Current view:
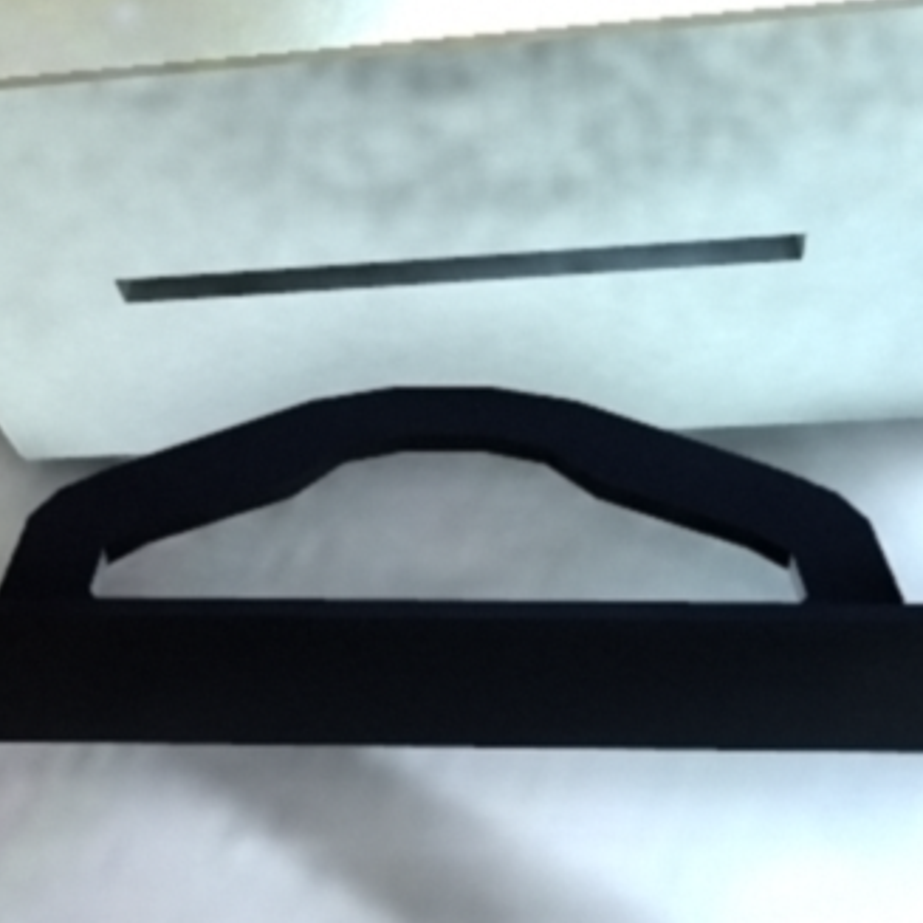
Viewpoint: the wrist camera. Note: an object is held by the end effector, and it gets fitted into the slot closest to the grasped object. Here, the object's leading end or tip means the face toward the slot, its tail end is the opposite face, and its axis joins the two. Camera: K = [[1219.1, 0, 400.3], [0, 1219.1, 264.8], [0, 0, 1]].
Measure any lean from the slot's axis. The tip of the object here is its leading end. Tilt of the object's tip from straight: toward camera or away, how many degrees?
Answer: Away, 18.5°
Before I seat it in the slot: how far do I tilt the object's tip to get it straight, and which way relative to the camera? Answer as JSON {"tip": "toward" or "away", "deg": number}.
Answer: {"tip": "toward", "deg": 18.5}
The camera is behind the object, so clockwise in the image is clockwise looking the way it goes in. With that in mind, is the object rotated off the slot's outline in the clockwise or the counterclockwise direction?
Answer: It's rotated off in the clockwise direction.
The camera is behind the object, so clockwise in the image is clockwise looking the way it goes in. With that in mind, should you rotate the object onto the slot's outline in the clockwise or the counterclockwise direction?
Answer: Rotate it in the counterclockwise direction.
